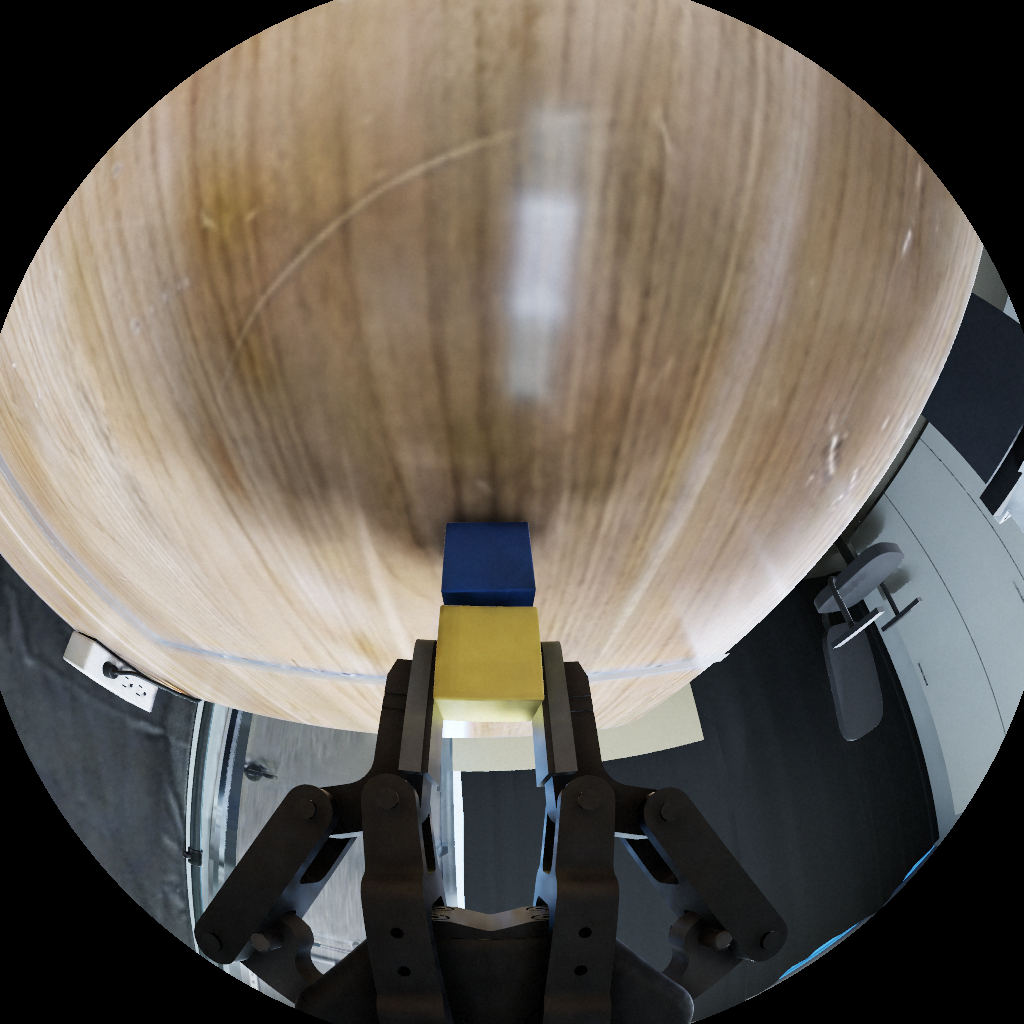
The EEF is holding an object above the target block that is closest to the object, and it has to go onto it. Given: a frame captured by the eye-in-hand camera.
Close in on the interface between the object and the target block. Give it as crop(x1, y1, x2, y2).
crop(340, 560, 560, 780)
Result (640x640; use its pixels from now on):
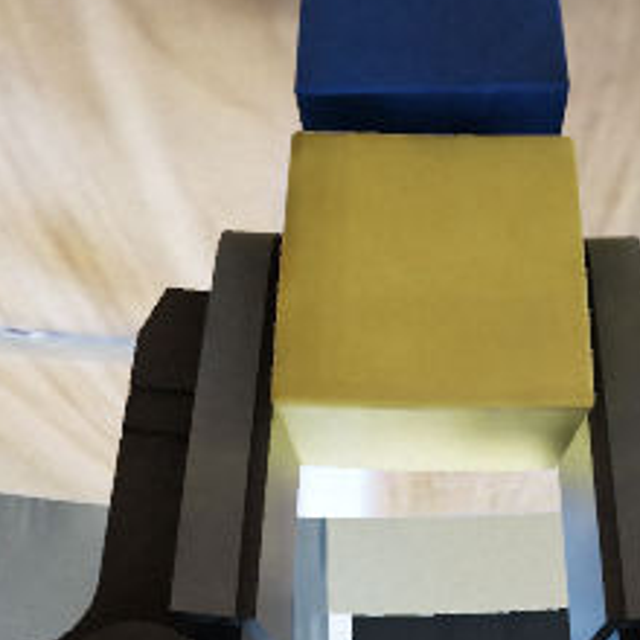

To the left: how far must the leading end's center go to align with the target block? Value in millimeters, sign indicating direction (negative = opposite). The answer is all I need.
-0.3
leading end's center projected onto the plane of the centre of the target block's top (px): [430, 170]
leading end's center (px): [430, 194]
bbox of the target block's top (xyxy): [291, 87, 573, 214]

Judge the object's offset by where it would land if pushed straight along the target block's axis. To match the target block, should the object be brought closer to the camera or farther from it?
Closer
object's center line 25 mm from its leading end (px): [430, 436]

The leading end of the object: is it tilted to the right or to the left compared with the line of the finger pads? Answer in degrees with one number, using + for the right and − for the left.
0

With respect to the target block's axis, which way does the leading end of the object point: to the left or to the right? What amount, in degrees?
right, 2°

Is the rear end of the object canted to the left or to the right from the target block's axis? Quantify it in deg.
left, 2°
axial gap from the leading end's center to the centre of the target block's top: 2.8 mm
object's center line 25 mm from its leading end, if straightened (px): [438, 435]
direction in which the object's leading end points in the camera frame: [-0.03, -0.72, 0.69]
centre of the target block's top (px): [433, 158]
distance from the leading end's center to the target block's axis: 2.6 mm
